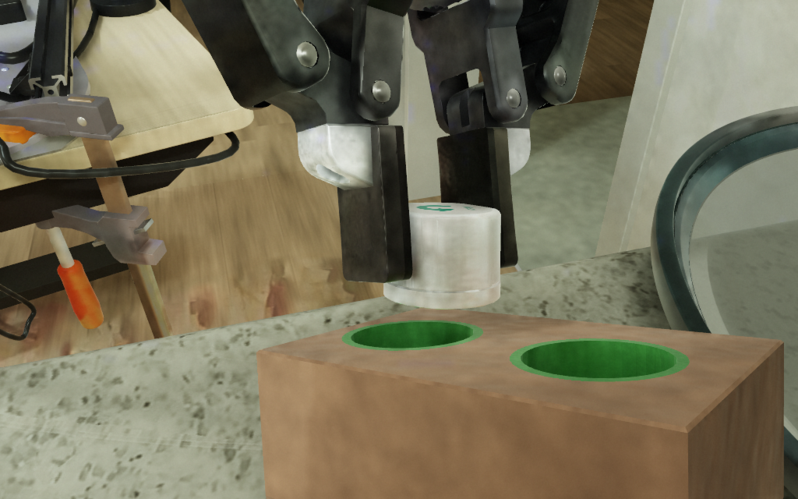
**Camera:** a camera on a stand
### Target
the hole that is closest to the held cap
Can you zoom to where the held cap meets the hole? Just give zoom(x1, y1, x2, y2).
zoom(320, 130, 660, 470)
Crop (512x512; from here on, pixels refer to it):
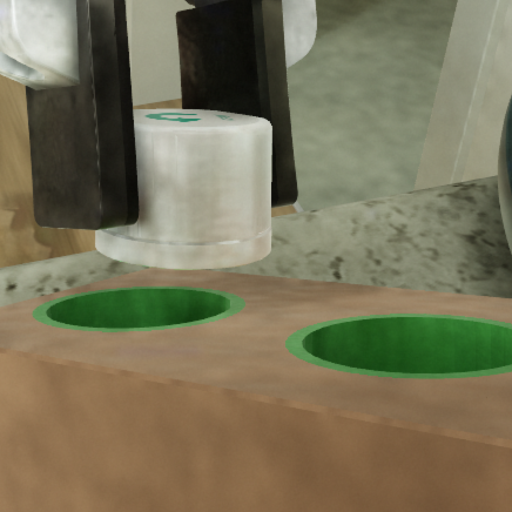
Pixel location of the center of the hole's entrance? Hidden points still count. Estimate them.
(138, 306)
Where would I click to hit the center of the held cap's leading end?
(182, 247)
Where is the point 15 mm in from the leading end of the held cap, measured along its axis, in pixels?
(185, 162)
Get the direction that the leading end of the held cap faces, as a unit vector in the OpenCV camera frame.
[-0.02, 0.98, 0.18]
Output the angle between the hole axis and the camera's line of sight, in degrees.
78°
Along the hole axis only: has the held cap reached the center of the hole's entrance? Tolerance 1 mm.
No
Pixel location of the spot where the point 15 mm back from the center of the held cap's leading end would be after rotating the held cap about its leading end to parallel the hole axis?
(179, 162)
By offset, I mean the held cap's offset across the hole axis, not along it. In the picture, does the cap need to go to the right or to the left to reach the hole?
It needs to go to the left.
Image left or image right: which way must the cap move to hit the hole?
Image left
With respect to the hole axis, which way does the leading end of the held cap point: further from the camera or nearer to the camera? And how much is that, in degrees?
Further, 5°
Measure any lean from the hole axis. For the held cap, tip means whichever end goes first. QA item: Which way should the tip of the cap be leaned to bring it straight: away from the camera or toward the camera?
The tip should be leaned 5° toward the camera.
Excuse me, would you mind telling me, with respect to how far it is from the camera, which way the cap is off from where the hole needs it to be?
Too far from the camera
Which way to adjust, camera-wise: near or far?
Near.
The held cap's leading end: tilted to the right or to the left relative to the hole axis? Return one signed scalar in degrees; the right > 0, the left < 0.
-4
